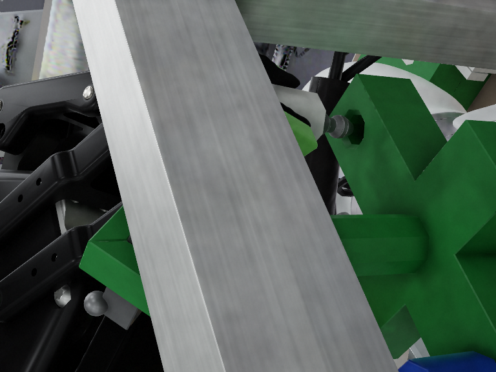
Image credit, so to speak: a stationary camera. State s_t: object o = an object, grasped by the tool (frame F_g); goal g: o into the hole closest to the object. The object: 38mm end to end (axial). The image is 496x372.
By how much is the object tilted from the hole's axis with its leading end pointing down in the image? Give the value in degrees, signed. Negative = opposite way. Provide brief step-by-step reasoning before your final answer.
Leading end at (349, 128)
10 mm back along its center line: (325, 124)
If it were straight, that would be at (322, 127)
The difference has a component of 3.0 px up in the image
At about 3.4 px/mm, that's 3.0 / 3.4 = 0.9 mm
Its tail end leans asin(0.9 / 10) = 5° that way, so its leading end points down in the image
Final answer: 5
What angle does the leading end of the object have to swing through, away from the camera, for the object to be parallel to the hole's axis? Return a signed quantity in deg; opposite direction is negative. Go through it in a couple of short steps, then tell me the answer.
If it were straight, the object would be seen about 54° from end-on
It's seen about 47° from end-on
Its tail end leans 54 - 47 = 7° toward the camera, so its leading end points away from the camera
Final answer: -7
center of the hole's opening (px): (352, 129)
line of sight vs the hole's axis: 54 degrees
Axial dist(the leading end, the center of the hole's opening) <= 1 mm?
yes
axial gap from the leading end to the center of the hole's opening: 0.8 mm
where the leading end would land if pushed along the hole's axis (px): (352, 128)
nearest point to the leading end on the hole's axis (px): (350, 129)
